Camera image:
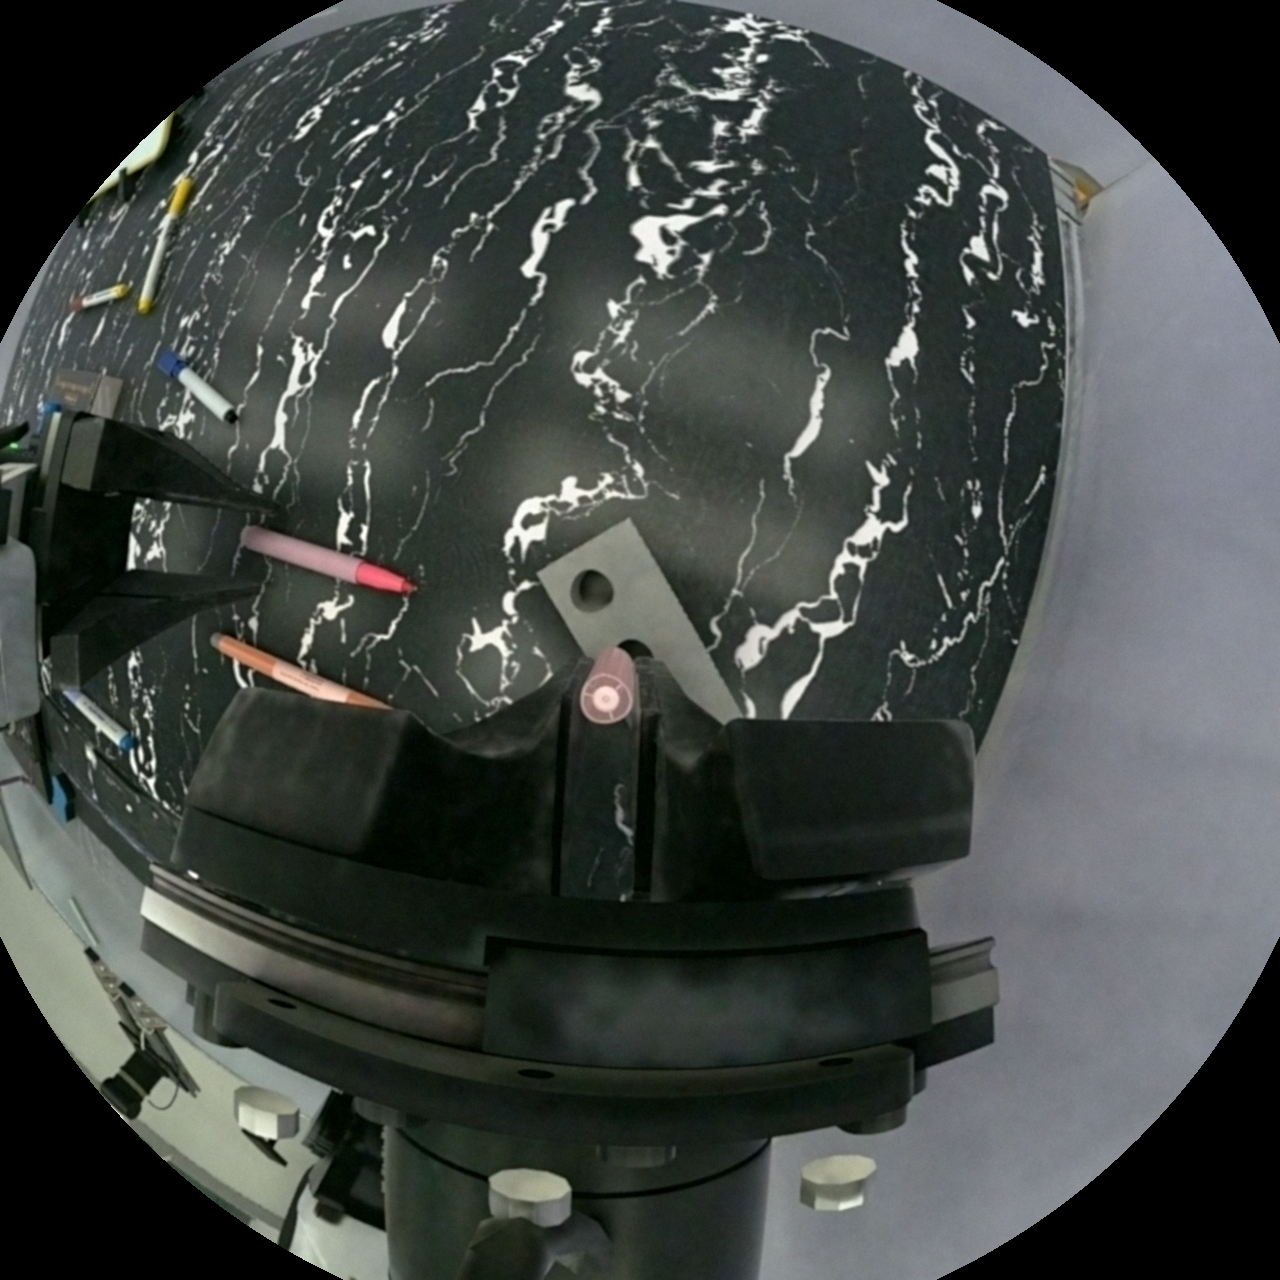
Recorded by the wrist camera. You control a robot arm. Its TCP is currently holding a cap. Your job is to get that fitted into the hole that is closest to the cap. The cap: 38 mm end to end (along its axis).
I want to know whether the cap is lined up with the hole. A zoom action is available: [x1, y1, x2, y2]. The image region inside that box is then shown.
[510, 600, 650, 740]
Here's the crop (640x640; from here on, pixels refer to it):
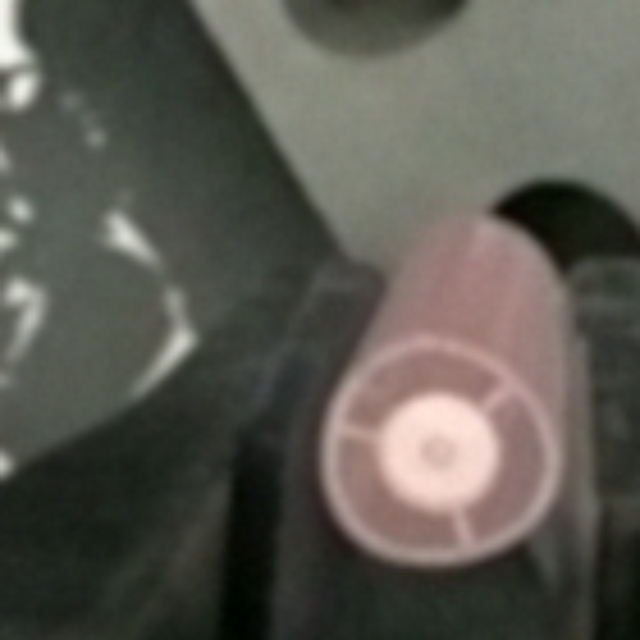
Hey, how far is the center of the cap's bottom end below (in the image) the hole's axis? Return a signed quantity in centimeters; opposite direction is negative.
0.0
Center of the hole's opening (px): (559, 276)
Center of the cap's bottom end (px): (476, 299)
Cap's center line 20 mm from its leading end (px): (458, 369)
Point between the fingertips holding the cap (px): (472, 222)
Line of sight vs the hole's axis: 12°
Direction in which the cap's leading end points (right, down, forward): [0.00, -0.16, 0.99]
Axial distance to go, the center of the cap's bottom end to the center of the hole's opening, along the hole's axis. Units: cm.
Can't tell exactly from nearly end-on: about 0.1 to 1.8 cm. A look from the side would settle it.
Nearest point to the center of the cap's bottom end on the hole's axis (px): (558, 294)
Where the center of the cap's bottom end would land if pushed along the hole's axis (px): (481, 281)
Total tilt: 0°
